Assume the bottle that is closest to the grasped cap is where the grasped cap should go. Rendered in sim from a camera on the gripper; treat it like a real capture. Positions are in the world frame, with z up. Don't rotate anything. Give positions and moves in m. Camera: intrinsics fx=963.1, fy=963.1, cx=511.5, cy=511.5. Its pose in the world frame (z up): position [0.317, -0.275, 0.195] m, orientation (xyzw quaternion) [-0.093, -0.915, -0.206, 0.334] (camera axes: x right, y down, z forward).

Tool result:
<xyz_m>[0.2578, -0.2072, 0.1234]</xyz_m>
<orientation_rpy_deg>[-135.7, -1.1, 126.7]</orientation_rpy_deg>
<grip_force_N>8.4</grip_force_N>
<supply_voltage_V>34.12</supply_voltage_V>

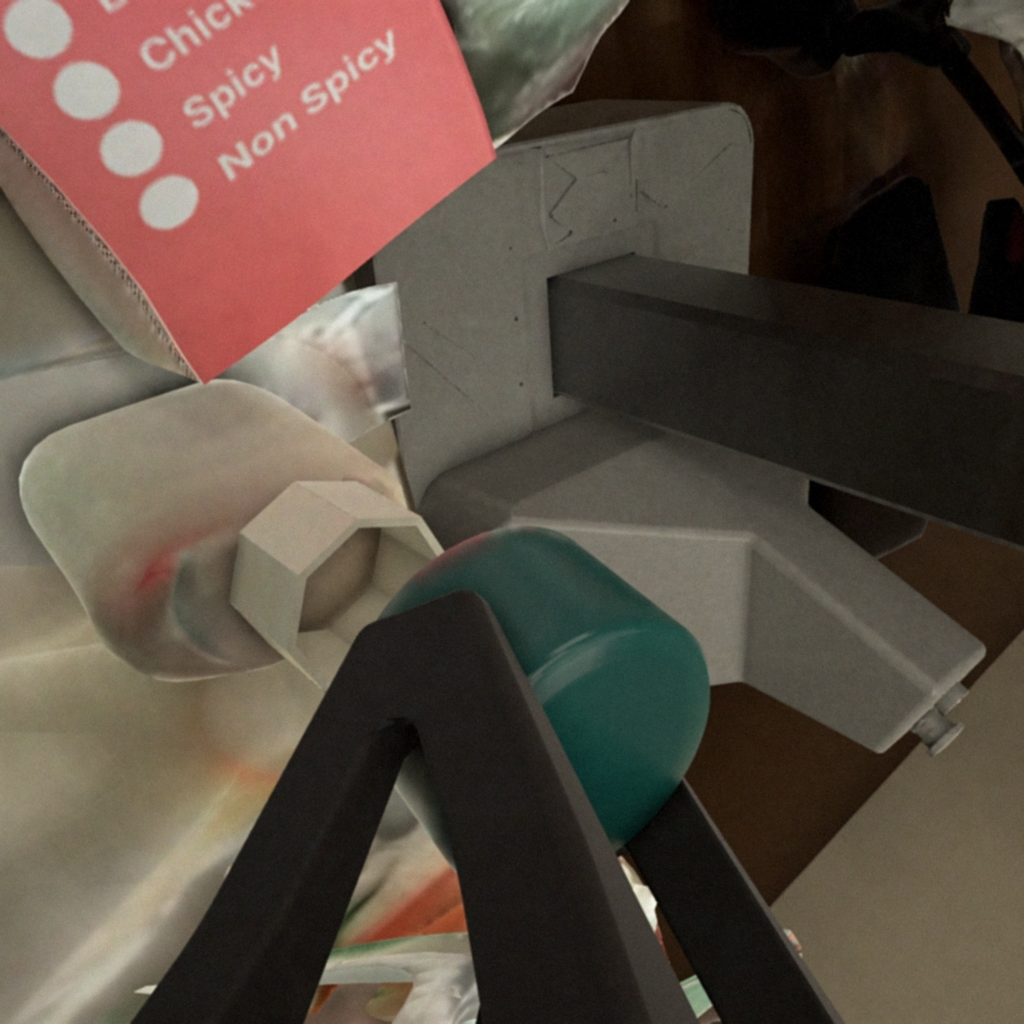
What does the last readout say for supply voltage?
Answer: 34.12 V
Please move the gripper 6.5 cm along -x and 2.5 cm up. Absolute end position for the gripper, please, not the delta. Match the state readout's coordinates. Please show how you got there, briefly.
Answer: Now at [0.2578, -0.2072, 0.1234]
Move by [-0.0650, 0.0000, 0.0250]
x: 0.2578 - 0.0650 = 0.1928
y: -0.2072 + 0.0000 = -0.2072
z: 0.1234 + 0.0250 = 0.1484
Answer: [0.1928, -0.2072, 0.1484]
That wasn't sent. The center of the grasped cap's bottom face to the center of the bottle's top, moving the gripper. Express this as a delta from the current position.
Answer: [-0.0036, 0.0085, -0.0318]
